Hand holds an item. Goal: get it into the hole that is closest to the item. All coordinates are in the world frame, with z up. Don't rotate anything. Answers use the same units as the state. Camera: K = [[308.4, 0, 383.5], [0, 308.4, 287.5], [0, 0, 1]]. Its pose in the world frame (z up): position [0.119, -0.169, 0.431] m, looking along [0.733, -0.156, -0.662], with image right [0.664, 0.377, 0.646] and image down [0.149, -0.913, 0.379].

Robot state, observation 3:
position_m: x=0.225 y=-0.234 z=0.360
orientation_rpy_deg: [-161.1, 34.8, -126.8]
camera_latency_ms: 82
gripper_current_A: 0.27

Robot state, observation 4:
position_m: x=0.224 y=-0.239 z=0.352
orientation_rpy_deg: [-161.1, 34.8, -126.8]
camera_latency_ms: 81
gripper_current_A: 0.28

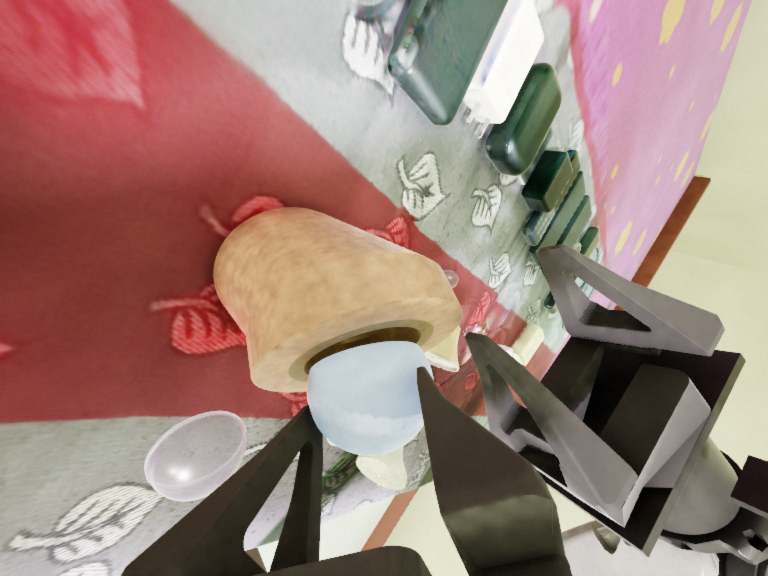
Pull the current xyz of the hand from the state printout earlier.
x=0.224 y=-0.239 z=0.352
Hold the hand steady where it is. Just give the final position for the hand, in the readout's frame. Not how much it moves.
x=0.224 y=-0.239 z=0.352
